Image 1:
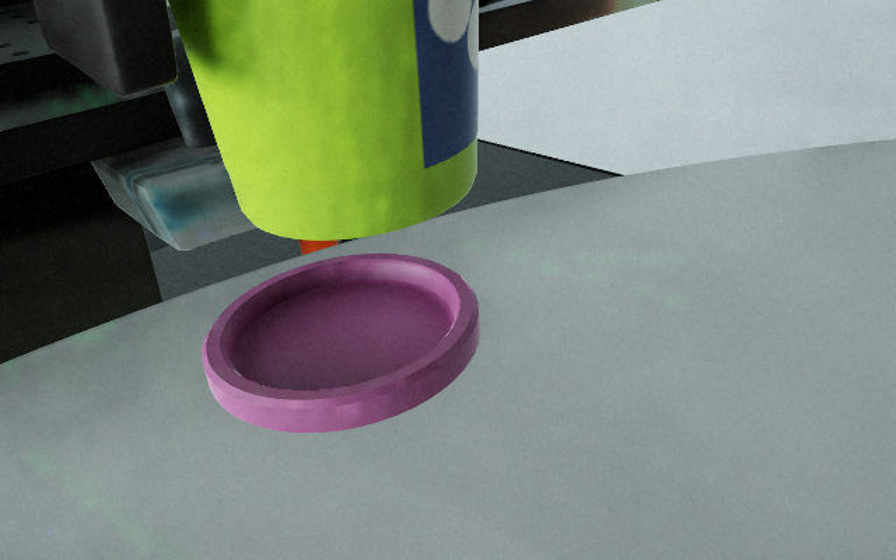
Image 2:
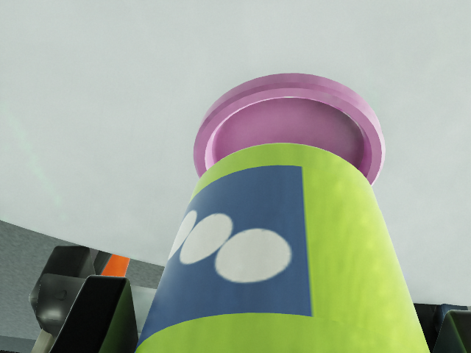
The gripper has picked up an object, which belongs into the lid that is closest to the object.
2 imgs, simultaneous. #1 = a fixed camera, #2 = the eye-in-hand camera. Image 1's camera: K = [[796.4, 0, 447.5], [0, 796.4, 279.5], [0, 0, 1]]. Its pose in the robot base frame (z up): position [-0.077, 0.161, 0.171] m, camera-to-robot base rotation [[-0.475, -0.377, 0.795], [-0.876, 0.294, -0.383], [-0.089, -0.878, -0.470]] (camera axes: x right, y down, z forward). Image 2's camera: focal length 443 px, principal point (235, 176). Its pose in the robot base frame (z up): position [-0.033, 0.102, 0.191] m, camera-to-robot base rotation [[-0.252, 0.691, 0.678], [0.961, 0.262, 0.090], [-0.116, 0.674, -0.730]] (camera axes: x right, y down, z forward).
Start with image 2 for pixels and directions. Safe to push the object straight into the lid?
Not yet. Move the object 10 mm to the far side. Then guide it straight in.
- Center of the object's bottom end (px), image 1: (361, 189)
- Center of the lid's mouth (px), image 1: (341, 315)
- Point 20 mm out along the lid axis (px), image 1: (322, 211)
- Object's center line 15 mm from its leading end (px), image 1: (347, 92)
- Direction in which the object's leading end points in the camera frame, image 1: [0.09, 0.88, 0.47]
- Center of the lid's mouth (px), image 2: (286, 164)
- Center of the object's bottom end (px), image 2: (280, 207)
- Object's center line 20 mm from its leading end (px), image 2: (275, 290)
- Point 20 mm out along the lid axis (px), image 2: (283, 220)
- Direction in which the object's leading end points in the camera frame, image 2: [0.12, -0.67, 0.73]
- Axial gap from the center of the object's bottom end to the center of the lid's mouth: 26 mm
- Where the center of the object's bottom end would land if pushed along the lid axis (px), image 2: (285, 132)
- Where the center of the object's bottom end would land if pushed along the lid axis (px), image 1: (382, 333)
